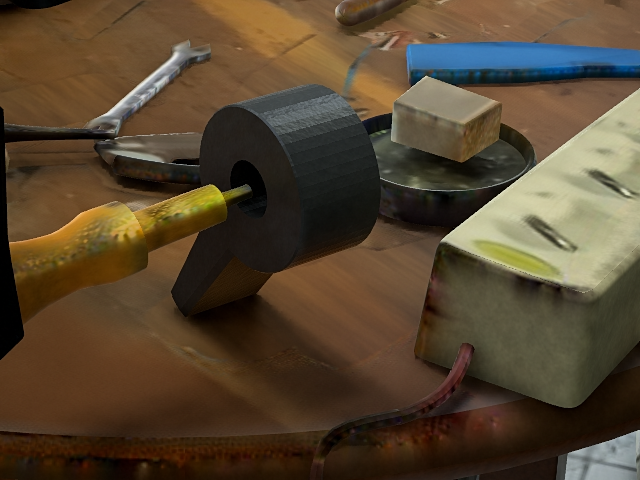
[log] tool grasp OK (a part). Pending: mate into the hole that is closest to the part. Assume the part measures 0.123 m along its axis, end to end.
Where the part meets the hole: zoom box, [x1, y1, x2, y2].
[120, 100, 290, 270]
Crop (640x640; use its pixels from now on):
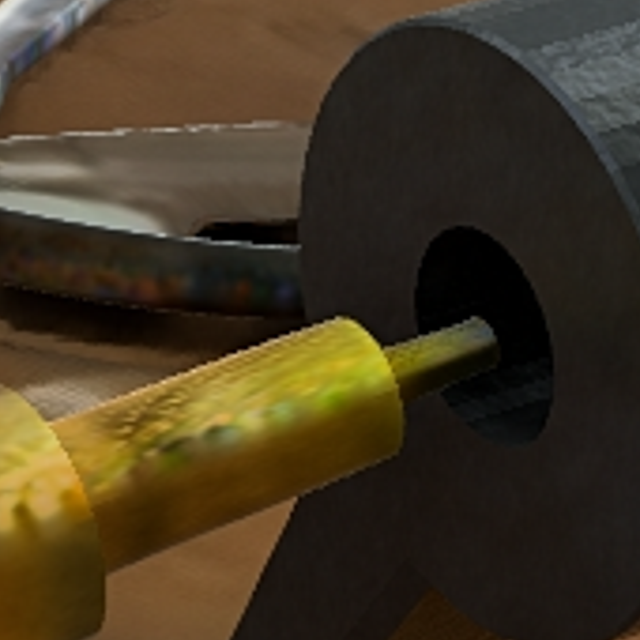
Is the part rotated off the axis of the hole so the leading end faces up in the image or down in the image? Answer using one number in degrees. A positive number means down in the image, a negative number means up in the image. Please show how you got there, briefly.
Leading end at [484, 343]
30 mm back along its center line: [146, 470]
If it were straight, that would be at [151, 443]
The difference has a component of 25.0 px down in the image
At about 13.77 px/mm, that's 25.0 / 13.77 = 1.8 mm
Its back end leans asin(1.8 / 30) = 3° that way, so its leading end points up in the image
=> -3
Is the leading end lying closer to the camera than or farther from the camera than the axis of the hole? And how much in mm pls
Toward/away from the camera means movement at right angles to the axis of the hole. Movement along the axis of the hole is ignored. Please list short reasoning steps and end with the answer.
Leading end at [484, 343], hole at [483, 339]
Gap along the axis ≈ 0.3 mm
Pushed straight in, it lands at [487, 341]
Its miss has a component of 3.3 px closer to the camera
Scale that way ≈ 7.23 px/mm
Offset = 3.3 / 7.23 = 0.5 mm
=> Closer, 0.5 mm
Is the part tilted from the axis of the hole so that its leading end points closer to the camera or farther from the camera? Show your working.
Leading end at [484, 343]
30 mm back along its center line: [146, 470]
If it were straight, that would be at [151, 443]
The difference has a component of 13.3 px farther from the camera
At about 6.89 px/mm, that's 13.3 / 6.89 = 1.9 mm
Its back end leans asin(1.9 / 30) = 4° that way, so its leading end points closer to the camera
=> Closer
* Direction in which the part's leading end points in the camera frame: [0.80, -0.32, 0.51]
